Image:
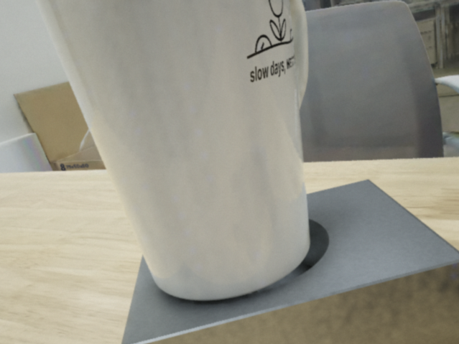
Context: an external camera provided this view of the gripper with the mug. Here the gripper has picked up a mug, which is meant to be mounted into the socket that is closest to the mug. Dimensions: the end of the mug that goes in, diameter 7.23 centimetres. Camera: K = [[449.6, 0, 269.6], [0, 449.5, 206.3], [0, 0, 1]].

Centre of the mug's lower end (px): (232, 255)
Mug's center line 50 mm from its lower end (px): (205, 145)
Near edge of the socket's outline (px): (259, 291)
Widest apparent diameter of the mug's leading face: 159 px
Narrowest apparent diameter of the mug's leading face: 76 px
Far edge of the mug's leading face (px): (225, 224)
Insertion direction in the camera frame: [0.19, 0.91, 0.37]
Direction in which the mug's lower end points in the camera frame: [0.18, 0.90, 0.40]
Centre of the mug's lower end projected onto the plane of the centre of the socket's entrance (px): (233, 258)
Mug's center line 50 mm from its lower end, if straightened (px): (204, 145)
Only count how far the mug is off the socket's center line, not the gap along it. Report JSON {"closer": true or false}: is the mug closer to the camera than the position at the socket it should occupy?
{"closer": true}
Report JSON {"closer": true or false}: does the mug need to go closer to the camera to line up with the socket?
{"closer": false}
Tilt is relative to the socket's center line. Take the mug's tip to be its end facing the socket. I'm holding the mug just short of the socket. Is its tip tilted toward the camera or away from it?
Away from the camera.
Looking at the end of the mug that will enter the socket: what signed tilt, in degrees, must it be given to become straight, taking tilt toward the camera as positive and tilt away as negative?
2°
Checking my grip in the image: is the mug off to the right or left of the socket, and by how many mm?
Left, 7.1 mm
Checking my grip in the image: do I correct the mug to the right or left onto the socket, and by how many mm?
Right, 7.1 mm
